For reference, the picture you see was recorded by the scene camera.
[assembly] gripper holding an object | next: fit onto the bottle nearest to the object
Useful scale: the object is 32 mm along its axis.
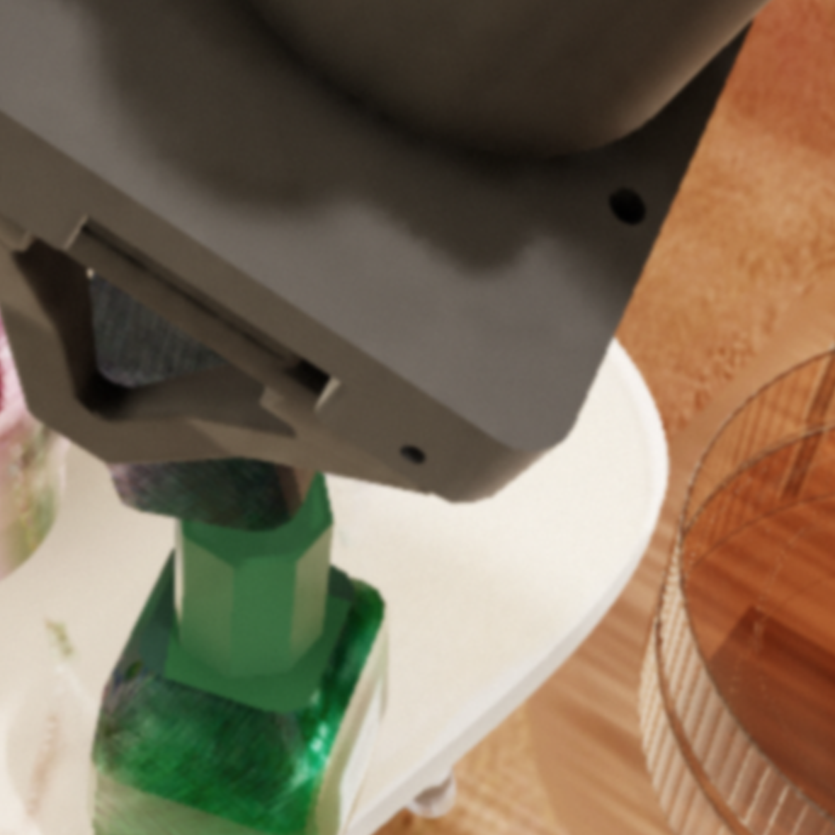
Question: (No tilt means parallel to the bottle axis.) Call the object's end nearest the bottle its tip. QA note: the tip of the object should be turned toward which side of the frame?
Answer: Left
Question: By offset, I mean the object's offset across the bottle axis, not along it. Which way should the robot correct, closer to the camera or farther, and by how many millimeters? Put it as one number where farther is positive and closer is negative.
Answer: -4.6 mm
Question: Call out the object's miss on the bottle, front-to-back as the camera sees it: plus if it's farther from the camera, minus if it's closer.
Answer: +4.6 mm
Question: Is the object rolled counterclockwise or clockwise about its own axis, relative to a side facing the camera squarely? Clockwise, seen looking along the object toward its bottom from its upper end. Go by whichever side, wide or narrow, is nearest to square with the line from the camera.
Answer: clockwise
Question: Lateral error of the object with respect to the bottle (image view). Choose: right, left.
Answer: Left
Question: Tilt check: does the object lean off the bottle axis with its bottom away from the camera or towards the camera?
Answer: away
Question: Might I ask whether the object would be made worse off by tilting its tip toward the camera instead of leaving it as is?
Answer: No
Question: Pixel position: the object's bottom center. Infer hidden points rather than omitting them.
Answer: [229, 437]
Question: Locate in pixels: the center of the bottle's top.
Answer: [254, 503]
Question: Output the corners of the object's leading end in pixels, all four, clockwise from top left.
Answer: [174, 343], [354, 370], [289, 538], [101, 504]
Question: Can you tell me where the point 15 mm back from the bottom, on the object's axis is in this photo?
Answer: [207, 371]
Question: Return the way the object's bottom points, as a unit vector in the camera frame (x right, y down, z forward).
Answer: [0.16, 0.55, 0.82]
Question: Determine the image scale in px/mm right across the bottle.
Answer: 6.8
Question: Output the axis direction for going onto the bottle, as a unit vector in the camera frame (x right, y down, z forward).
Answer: [-0.07, 0.59, 0.81]
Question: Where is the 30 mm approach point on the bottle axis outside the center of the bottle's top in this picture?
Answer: [261, 367]
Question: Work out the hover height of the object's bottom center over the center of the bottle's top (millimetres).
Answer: 9.4 mm
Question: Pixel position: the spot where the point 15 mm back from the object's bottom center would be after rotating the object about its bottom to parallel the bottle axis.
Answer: [231, 367]
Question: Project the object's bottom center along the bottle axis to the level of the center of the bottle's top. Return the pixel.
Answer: [227, 477]
